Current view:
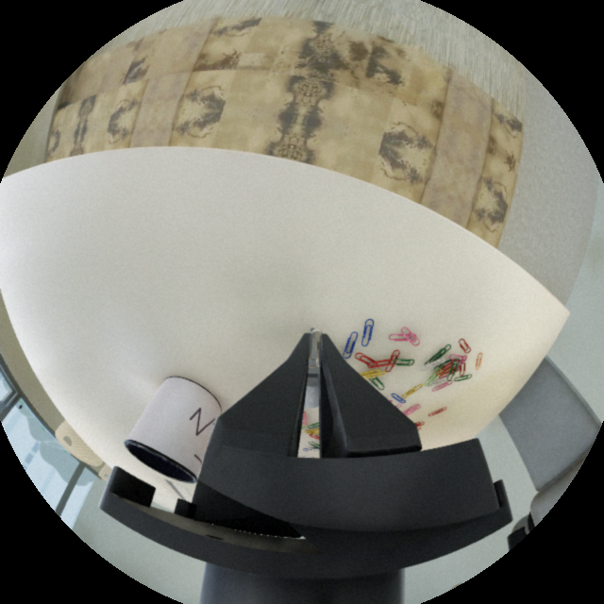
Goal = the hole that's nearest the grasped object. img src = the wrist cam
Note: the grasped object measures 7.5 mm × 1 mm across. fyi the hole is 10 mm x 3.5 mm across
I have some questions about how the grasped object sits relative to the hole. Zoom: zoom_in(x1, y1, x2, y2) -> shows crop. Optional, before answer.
zoom_in(260, 300, 360, 400)
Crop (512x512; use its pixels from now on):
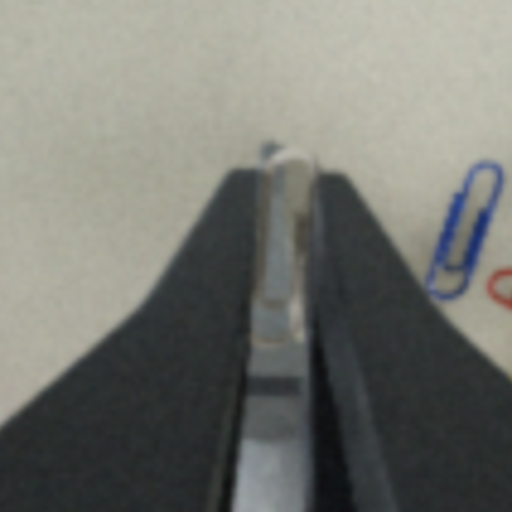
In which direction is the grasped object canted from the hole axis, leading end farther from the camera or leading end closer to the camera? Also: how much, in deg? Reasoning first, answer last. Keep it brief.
Leading end at x=272, y=345
20 mm back along its center line: x=283, y=206
If it were straight, that would be at x=281, y=205
The difference has a component of 0.4 px closer to the camera
At about 5.58 px/mm, that's 0.4 / 5.58 = 0.1 mm
Its rear end leans asin(0.1 / 20) = 0° that way
Final answer: 0°
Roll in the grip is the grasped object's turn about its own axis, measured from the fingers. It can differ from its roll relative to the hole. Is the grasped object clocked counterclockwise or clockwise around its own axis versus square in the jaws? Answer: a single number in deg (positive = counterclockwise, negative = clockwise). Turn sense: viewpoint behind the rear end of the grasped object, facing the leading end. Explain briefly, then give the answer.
Across its leading end, its midline runs from x=247, y=348 to x=297, y=342
Square in the fingers, that would run from x=246, y=344 to x=298, y=346
So it's rolled about 15° counterclockwise
Final answer: 15
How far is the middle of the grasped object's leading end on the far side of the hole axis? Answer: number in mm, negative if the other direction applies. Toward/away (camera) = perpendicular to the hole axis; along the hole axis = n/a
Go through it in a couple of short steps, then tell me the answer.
Leading end at x=272, y=345, hole at x=267, y=385
Gap along the axis ≈ 7.5 mm
Pushed straight in, it lands at x=269, y=390
Its miss has a component of 4.6 px closer to the camera
Scale that way ≈ 5.85 px/mm
Offset = 4.6 / 5.85 = 0.8 mm
Final answer: -0.8
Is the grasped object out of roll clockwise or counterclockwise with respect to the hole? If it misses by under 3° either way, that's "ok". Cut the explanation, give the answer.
Counterclockwise
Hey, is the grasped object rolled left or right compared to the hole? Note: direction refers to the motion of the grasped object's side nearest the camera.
Right
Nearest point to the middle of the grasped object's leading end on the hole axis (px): x=270, y=340
